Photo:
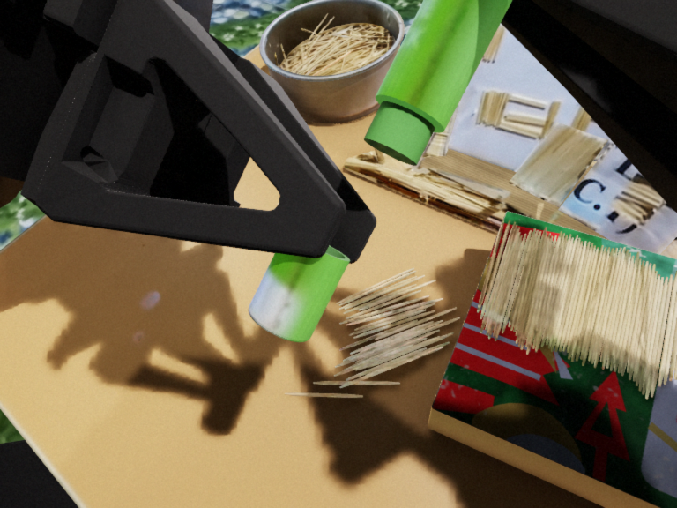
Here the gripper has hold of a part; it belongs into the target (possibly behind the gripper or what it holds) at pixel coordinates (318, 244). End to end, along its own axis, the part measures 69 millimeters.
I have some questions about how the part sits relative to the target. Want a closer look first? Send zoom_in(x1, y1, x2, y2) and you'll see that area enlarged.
zoom_in(160, 0, 530, 370)
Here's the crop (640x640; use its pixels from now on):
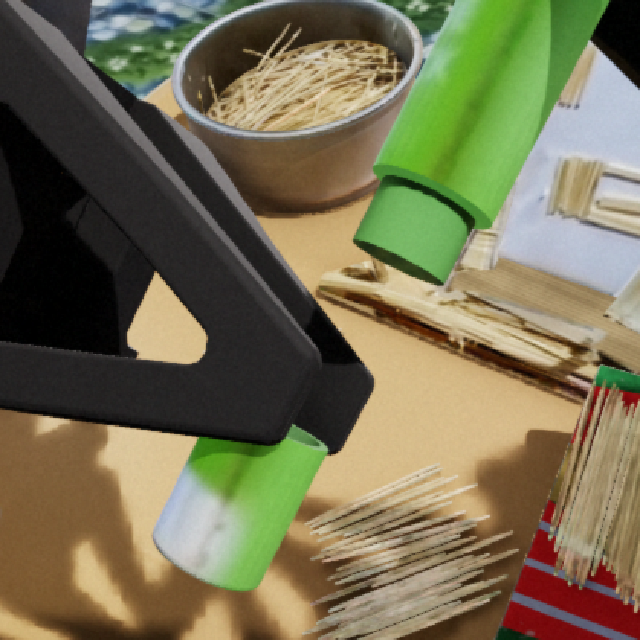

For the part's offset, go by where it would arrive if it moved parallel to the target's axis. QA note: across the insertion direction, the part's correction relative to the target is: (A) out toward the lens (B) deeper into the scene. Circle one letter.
B

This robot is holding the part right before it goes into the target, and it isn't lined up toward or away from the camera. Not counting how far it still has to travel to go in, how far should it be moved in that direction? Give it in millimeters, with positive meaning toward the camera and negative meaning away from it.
-4.1 mm

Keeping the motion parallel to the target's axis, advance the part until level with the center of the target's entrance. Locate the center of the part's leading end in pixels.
[306, 443]

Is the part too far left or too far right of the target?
right

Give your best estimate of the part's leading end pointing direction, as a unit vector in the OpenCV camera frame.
[-0.45, 0.89, 0.12]

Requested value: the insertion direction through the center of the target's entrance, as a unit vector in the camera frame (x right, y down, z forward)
[-0.45, 0.89, 0.13]

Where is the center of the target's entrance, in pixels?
[273, 422]

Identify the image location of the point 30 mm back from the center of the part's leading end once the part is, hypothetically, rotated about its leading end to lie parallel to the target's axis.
[497, 66]

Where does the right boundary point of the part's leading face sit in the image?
[443, 286]

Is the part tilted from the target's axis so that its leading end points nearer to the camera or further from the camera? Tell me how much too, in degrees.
nearer, 1°

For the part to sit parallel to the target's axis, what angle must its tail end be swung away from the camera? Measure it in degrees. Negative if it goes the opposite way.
-1
